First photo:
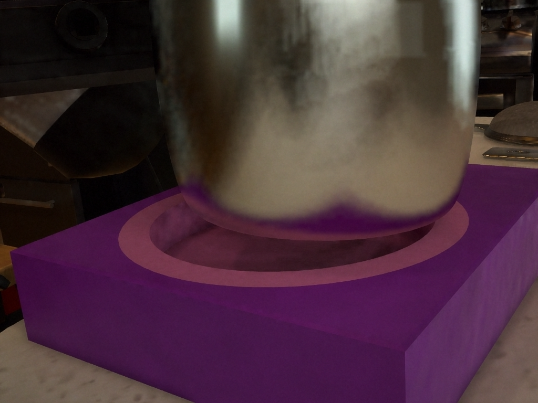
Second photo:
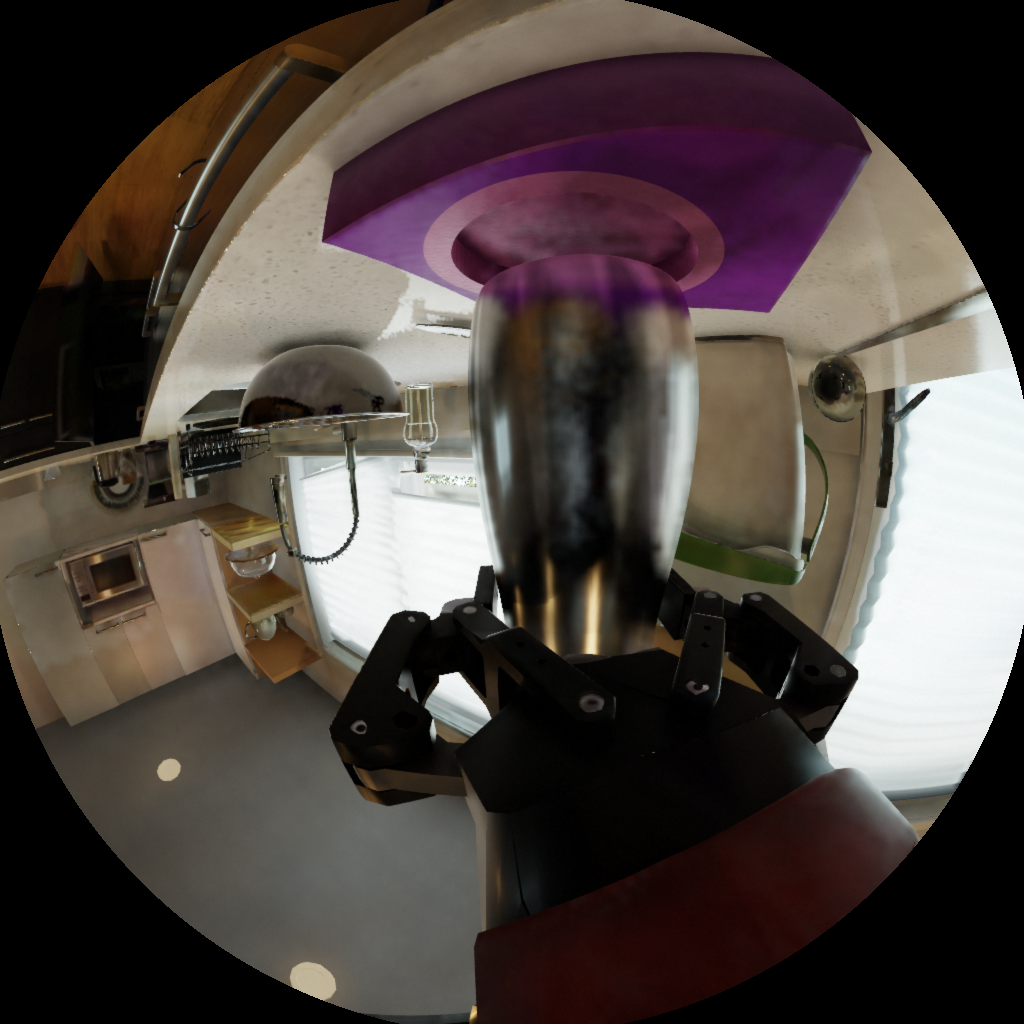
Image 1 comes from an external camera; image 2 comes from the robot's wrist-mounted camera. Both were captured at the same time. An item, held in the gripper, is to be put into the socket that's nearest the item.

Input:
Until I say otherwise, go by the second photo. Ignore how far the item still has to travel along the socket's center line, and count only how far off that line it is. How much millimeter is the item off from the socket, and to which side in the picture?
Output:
0.8 mm to the right
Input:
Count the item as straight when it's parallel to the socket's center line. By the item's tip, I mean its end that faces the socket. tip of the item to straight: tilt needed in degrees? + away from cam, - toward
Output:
+2°
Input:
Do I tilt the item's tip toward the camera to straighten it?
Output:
No.
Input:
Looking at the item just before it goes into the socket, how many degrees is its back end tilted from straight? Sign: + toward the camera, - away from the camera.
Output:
-2°
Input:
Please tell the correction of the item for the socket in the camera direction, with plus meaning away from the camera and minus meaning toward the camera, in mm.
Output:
-12.3 mm
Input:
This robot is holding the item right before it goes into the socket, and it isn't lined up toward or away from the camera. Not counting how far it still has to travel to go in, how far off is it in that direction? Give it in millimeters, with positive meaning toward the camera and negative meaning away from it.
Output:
-12.3 mm
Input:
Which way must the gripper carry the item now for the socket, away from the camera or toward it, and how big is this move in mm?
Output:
Toward the camera, 12.3 mm.
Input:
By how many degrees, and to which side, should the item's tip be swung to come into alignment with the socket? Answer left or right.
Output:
2 degrees, right
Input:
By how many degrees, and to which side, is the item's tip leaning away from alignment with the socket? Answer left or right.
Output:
2 degrees, left
